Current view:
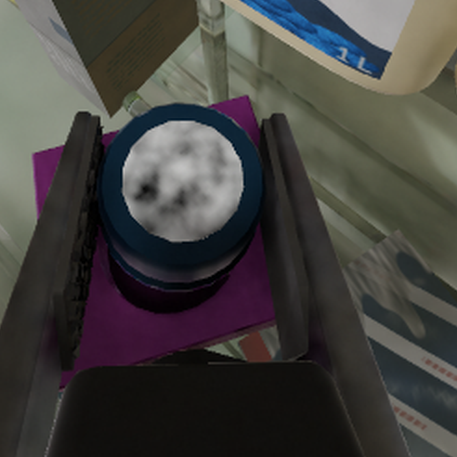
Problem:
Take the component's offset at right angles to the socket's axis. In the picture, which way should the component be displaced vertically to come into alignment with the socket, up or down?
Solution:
Down

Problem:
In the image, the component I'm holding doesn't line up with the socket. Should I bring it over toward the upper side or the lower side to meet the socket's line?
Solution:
lower

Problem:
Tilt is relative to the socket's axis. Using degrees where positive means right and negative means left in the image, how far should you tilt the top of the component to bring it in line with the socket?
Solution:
-8°

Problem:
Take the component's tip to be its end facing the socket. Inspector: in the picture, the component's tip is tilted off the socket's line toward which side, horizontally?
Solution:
Left

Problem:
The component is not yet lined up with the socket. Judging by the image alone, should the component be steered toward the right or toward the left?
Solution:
Toward the left
